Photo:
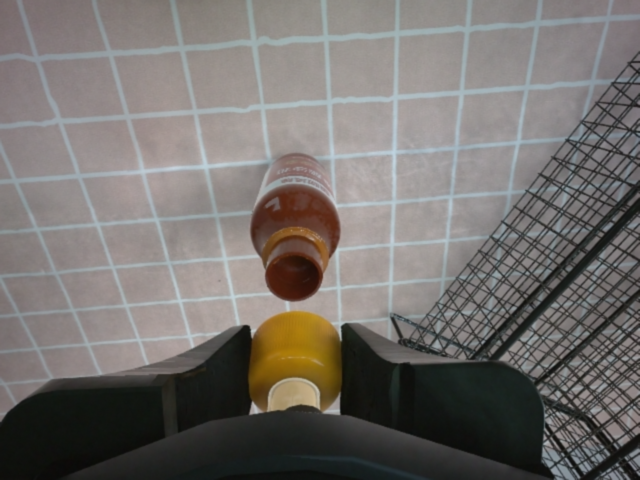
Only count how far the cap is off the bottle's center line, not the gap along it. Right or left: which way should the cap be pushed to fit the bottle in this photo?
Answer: It should be pushed to the left.
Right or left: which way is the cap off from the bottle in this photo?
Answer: It's off to the right.
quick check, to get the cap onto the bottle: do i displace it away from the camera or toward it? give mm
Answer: toward the camera, 10.6 mm
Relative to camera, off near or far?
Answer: Far
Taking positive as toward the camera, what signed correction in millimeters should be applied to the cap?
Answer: +10.6 mm
